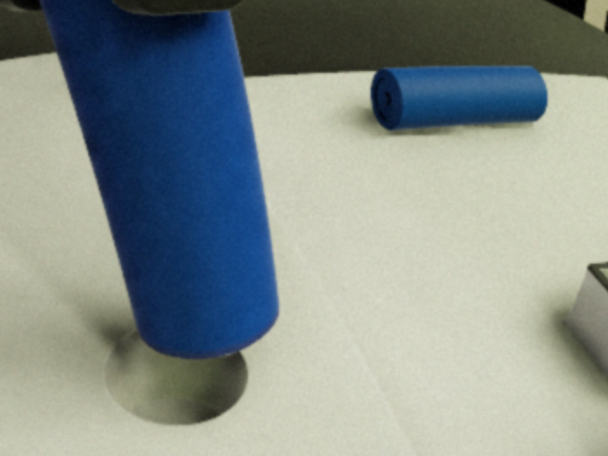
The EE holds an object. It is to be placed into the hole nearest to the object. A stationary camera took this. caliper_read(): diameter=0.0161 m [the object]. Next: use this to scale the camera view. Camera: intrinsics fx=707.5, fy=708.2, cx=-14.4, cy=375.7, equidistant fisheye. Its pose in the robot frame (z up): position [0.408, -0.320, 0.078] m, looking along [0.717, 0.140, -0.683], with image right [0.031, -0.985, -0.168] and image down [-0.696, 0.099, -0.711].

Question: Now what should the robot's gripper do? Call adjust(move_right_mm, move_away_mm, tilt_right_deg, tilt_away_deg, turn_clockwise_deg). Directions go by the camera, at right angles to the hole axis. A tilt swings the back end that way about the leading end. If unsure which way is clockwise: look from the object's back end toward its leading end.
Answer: adjust(-3.5, -1.0, 11, -4, 0)

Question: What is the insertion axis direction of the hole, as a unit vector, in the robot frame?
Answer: [0.00, 0.00, -1.00]

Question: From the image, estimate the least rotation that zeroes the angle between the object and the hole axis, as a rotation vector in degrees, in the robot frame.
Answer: [10, -7, 0]

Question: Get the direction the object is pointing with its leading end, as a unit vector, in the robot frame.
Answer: [-0.11, -0.17, -0.98]

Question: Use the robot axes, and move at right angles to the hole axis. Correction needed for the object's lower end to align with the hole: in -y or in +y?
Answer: +y

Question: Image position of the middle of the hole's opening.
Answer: (175, 369)

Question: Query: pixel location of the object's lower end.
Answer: (208, 316)

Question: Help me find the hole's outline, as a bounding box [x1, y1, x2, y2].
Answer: [105, 323, 246, 423]

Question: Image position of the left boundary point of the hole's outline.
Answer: (104, 366)

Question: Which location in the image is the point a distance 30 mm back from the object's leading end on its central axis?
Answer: (148, 50)

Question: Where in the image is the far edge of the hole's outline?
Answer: (178, 322)

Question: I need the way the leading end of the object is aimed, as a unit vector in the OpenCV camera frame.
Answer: [0.33, 0.76, 0.56]

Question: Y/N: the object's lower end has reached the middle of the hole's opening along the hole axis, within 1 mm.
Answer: No

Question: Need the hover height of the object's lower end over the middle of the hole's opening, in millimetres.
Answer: 7.5 mm

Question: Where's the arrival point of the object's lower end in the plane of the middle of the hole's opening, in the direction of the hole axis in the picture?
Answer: (205, 365)

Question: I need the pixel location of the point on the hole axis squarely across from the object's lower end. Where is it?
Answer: (176, 320)
